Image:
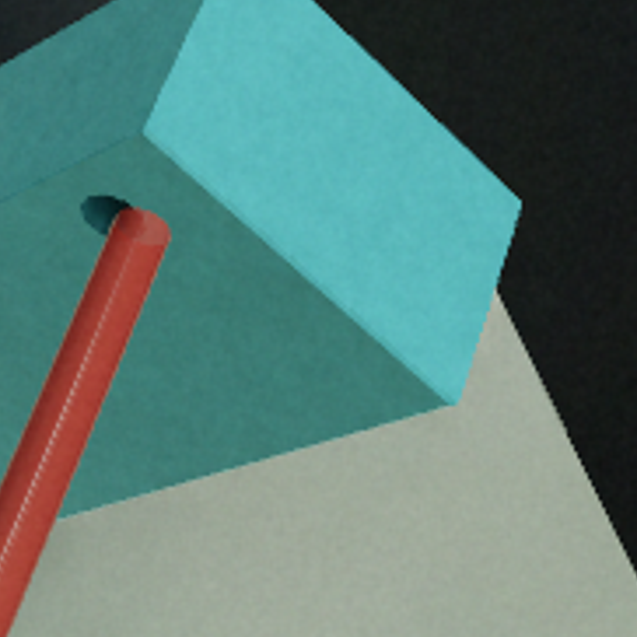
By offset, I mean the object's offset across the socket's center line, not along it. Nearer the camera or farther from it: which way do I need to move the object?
Farther from it.

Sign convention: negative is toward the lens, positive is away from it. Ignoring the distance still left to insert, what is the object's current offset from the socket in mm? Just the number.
-9.4

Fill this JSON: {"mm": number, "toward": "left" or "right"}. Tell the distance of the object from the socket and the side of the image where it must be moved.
{"mm": 3.0, "toward": "left"}
